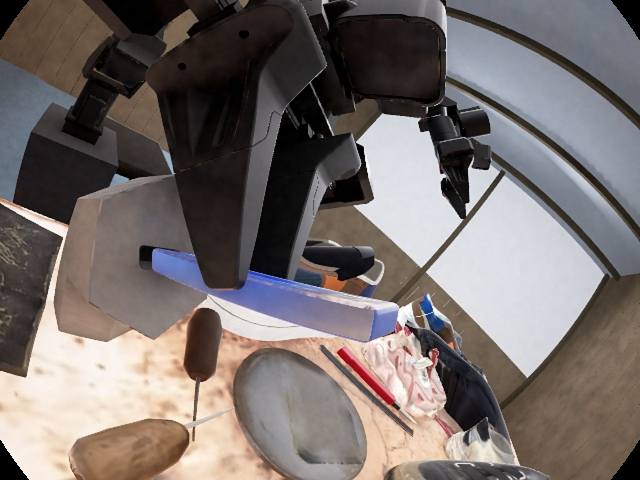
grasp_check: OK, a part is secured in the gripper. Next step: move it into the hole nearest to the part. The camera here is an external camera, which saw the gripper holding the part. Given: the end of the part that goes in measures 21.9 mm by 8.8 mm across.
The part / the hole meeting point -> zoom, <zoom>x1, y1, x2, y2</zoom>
<zoom>50, 100, 380, 430</zoom>
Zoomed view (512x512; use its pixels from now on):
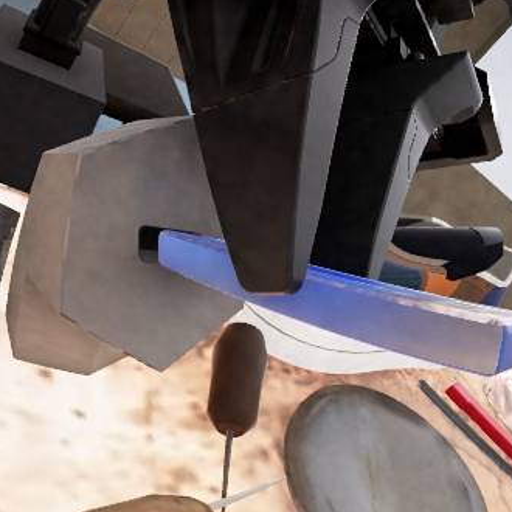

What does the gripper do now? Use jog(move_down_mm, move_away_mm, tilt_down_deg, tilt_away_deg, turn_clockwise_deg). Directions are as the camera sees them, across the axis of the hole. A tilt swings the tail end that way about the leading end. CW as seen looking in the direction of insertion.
jog(0.5, -0.1, 0, -2, -2)

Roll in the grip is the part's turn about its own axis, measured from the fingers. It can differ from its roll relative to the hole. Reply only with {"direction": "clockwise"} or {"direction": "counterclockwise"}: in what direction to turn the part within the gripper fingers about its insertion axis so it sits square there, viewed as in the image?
{"direction": "clockwise"}

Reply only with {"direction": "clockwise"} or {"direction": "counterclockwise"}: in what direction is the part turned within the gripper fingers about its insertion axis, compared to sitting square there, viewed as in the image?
{"direction": "counterclockwise"}

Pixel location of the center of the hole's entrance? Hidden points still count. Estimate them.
(172, 247)

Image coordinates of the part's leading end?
(188, 250)

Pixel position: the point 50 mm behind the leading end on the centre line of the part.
(354, 303)

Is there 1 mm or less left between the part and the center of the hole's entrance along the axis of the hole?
no

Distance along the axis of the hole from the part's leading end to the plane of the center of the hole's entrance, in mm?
7.4 mm

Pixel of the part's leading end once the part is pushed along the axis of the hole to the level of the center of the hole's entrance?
(173, 245)
